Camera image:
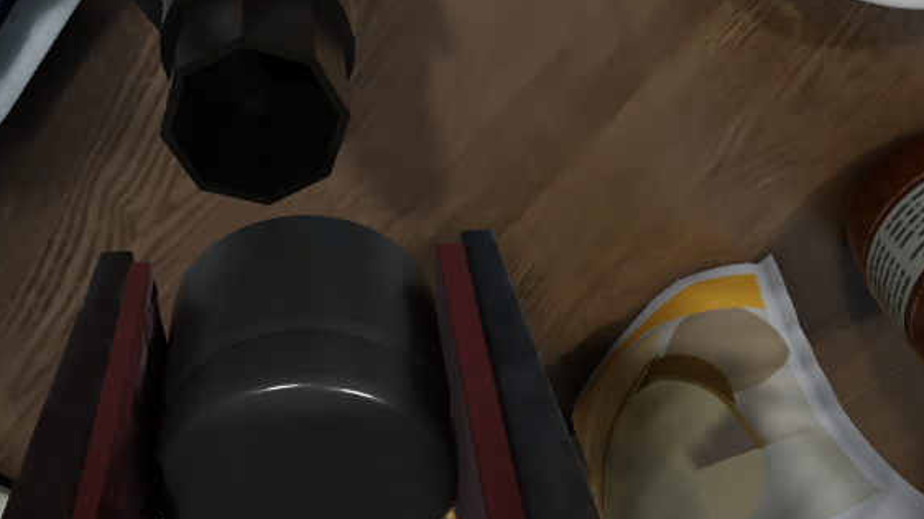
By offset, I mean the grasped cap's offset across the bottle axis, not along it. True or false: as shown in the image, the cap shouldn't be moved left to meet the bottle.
False

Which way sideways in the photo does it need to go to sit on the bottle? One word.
left

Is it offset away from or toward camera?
Away
